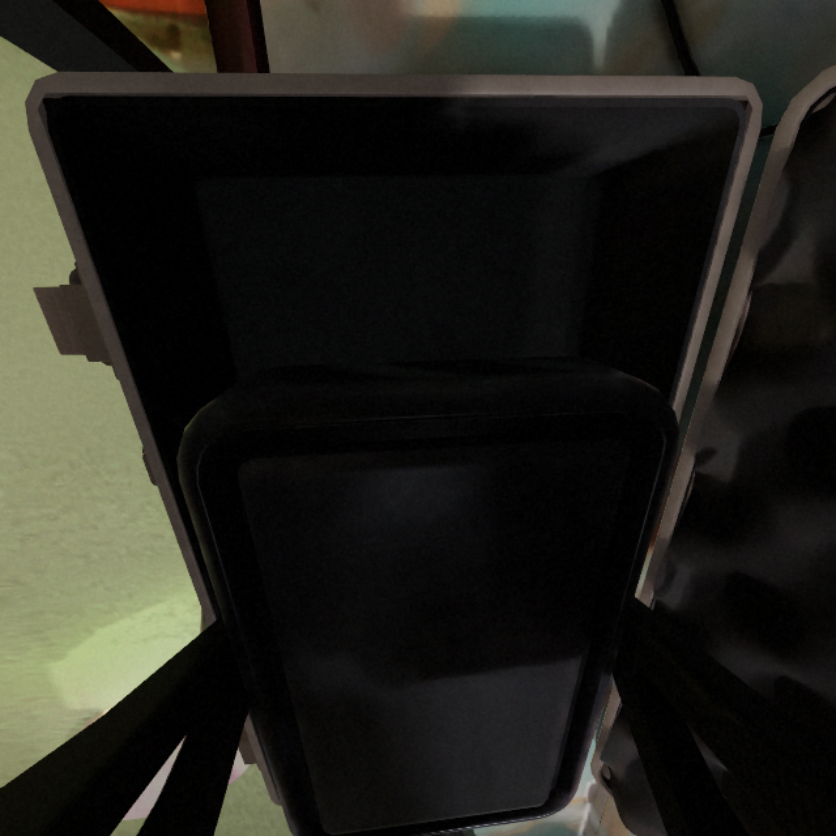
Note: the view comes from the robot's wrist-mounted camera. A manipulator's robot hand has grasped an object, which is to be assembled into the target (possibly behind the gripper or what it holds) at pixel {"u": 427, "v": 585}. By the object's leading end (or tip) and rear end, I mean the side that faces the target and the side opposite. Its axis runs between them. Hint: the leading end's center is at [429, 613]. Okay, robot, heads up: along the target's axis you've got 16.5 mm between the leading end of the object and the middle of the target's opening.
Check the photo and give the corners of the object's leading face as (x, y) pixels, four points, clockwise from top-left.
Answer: [206, 368], [631, 353], [548, 742], [306, 773]
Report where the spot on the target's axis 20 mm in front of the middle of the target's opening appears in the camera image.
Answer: [435, 643]
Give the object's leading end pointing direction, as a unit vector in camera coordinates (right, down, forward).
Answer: [-0.09, -0.37, 0.92]
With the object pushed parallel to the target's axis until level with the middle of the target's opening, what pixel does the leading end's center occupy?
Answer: [424, 568]
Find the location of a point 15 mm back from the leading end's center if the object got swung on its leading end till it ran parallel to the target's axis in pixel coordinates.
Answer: [436, 668]
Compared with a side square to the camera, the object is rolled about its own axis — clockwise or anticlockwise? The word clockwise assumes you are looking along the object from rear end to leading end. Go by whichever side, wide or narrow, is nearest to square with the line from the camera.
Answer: Clockwise
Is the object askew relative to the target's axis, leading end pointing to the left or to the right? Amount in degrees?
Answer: Left, 0.8°
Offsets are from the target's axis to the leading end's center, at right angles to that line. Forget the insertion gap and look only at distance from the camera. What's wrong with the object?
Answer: Too close to the camera.
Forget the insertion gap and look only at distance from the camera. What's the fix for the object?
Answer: Move it away from the camera.
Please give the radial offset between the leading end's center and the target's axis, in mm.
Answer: 7.8 mm
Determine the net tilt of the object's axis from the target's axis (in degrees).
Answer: 0.8°
